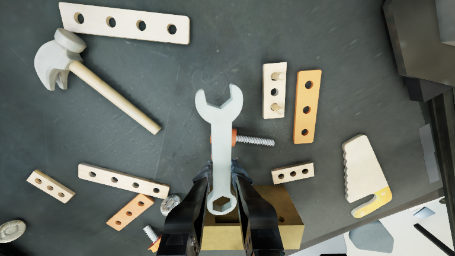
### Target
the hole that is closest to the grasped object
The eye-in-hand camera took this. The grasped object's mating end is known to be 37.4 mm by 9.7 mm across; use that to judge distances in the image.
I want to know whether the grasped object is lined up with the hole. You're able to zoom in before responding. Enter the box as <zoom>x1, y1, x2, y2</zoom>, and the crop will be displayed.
<zoom>140, 116, 280, 256</zoom>
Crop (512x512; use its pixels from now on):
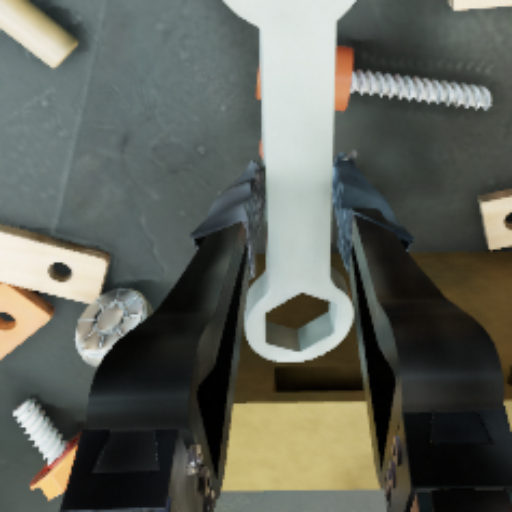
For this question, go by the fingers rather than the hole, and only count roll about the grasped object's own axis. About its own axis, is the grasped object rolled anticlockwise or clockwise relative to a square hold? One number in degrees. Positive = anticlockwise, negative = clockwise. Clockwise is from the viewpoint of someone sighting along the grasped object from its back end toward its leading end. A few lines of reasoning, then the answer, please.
Across its leading end, its midline runs from (278, 353) to (318, 346)
Square in the fingers, that would run from (278, 350) to (319, 349)
So it's rolled about 10° anticlockwise
Answer: 10
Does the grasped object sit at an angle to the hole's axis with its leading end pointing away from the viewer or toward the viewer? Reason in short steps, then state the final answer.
If it were straight, the grasped object would be seen about 41° from end-on
It's seen about 38° from end-on
Its back end leans 41 - 38 = 3° toward the viewer, so its leading end points away from the viewer
Answer: away
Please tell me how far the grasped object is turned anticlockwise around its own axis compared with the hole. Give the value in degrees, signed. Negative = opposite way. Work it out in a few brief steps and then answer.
Across its leading end, its midline runs from (278, 353) to (318, 346)
Matched to the hole, that would run from (278, 349) to (319, 349)
So it's rolled about 10° anticlockwise
Answer: 10
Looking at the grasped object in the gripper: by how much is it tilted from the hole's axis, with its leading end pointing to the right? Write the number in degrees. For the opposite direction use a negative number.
0
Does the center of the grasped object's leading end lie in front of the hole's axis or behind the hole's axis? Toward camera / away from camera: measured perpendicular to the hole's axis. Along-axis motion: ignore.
in front
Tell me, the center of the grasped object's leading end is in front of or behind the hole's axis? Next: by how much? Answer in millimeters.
in front, 5.1 mm
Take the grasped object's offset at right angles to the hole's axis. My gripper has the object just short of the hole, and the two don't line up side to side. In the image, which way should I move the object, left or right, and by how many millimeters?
Right, 9.0 mm
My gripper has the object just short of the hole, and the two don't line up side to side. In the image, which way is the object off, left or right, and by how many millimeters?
Left, 9.0 mm
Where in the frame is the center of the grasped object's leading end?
(298, 349)
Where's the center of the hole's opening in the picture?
(323, 379)
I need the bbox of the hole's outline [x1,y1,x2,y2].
[272, 366, 374, 392]
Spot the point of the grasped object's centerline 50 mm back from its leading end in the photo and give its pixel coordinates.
(297, 241)
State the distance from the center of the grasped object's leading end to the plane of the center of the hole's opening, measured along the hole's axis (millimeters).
20.7 mm
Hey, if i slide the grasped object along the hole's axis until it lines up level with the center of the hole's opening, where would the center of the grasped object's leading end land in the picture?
(299, 391)
